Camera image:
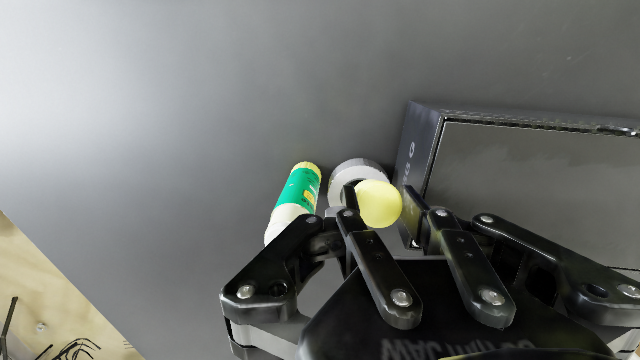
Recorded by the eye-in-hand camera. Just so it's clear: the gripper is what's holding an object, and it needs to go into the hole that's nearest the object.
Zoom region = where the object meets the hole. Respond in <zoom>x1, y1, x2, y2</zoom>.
<zoom>270, 100, 440, 270</zoom>
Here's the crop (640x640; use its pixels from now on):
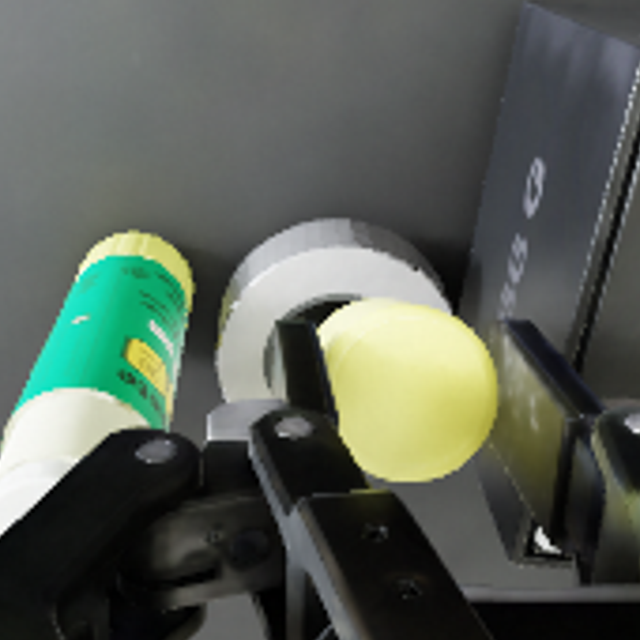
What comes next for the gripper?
Tilt the object's rear end 7.0 degrees left and 20.1 degrees farther from the camera, pivoting on its leading end. Move the object 8 mm left and 16 mm farther from the camera. Then guide it straight in.
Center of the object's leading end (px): [380, 375]
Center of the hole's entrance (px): [338, 362]
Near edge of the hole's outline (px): [325, 301]
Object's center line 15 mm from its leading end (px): [394, 384]
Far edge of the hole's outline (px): [351, 421]
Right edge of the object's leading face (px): [456, 359]
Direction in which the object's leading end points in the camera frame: [0.03, -0.04, 1.00]
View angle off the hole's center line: 27.2 degrees
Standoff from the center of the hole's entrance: 40 mm
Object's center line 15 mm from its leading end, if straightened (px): [389, 413]
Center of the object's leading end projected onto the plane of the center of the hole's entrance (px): [361, 297]
